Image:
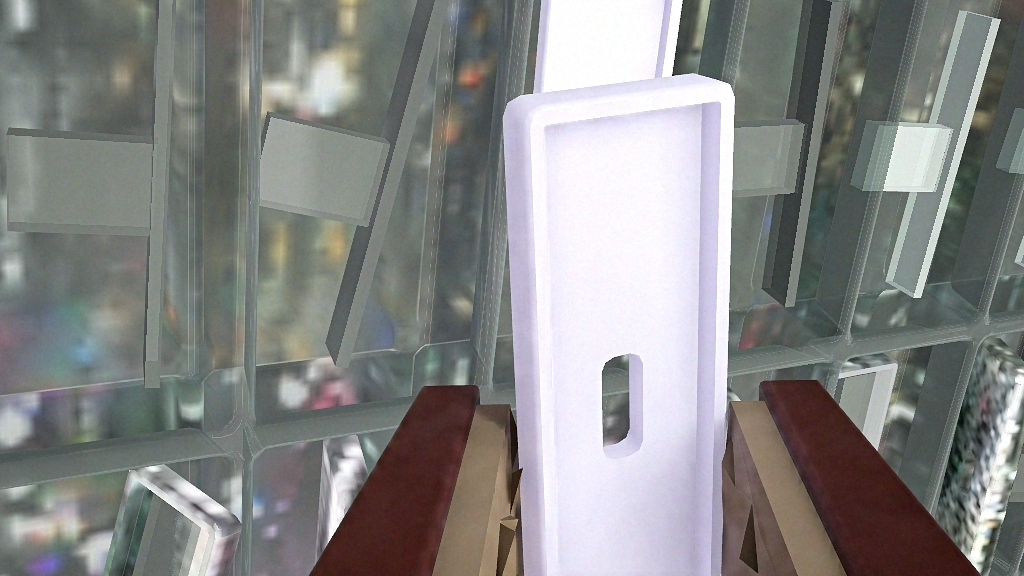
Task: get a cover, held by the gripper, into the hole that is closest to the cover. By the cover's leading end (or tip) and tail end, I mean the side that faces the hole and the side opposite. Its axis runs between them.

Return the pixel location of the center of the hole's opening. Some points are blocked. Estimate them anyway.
(384, 194)

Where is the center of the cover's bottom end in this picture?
(609, 395)

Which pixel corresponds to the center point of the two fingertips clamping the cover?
(621, 567)

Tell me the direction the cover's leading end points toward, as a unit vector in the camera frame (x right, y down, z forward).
[-0.39, -0.31, 0.87]

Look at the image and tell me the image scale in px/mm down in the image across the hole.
11.3

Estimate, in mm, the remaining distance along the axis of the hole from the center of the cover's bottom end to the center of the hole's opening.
37 mm

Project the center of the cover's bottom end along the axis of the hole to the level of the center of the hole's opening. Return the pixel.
(378, 196)

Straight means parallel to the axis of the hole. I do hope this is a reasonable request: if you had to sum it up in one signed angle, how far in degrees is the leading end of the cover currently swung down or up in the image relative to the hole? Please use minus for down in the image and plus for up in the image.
-5°

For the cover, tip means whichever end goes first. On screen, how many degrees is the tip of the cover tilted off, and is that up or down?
5°, down

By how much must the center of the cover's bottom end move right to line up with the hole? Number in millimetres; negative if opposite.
1

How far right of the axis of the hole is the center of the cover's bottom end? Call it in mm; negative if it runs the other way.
-1

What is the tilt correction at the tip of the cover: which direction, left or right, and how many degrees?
Left, 4°

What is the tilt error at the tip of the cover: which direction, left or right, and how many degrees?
Right, 4°

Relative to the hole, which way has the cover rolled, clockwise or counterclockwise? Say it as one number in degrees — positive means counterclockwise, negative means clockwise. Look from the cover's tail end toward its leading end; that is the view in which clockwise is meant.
7
